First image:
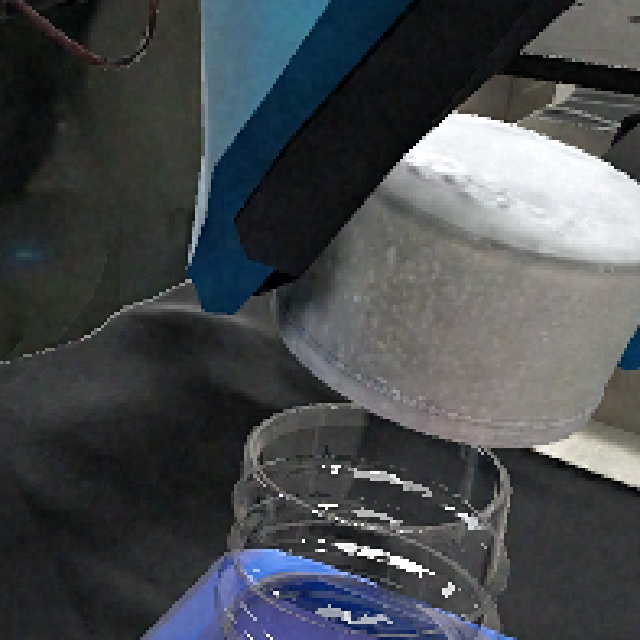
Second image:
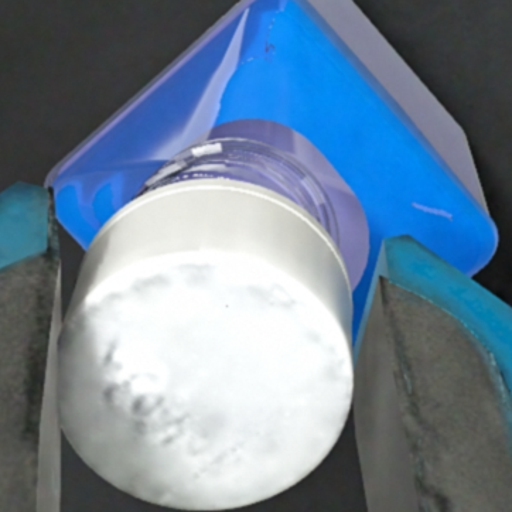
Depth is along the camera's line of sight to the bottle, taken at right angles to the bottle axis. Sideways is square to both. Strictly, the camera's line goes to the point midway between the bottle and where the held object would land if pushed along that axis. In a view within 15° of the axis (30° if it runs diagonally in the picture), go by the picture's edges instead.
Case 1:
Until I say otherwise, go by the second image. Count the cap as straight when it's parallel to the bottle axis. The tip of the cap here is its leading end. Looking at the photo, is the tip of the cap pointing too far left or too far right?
It's pointing too far left.
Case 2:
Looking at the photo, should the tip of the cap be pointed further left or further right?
It should be pointed further right.
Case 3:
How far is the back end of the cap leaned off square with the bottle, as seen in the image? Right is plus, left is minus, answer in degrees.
6°
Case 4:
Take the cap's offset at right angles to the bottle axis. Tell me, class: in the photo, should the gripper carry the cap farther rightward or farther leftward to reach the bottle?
It should carry it farther leftward.
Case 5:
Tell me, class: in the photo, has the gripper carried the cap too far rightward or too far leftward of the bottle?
It has carried it too far rightward.
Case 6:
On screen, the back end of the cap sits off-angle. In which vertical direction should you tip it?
Up
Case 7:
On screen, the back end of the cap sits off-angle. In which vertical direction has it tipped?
Down
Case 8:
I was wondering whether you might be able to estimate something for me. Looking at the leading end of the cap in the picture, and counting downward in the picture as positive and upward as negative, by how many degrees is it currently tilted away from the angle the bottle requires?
-11°
